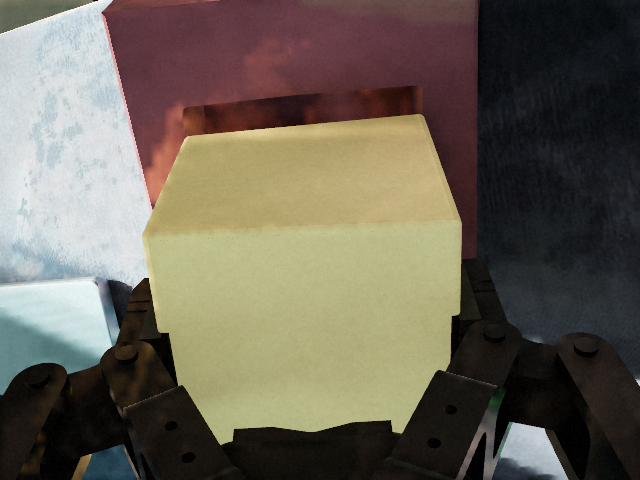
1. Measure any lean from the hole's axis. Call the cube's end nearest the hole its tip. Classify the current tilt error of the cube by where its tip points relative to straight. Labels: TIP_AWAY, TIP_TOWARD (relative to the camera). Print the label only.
TIP_AWAY
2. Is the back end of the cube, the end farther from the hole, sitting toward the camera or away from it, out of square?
Toward the camera
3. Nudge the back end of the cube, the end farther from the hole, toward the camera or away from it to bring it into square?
Away from it
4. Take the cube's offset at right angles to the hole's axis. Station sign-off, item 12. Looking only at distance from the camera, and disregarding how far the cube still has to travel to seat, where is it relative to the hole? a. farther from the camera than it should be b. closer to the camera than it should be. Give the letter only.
a
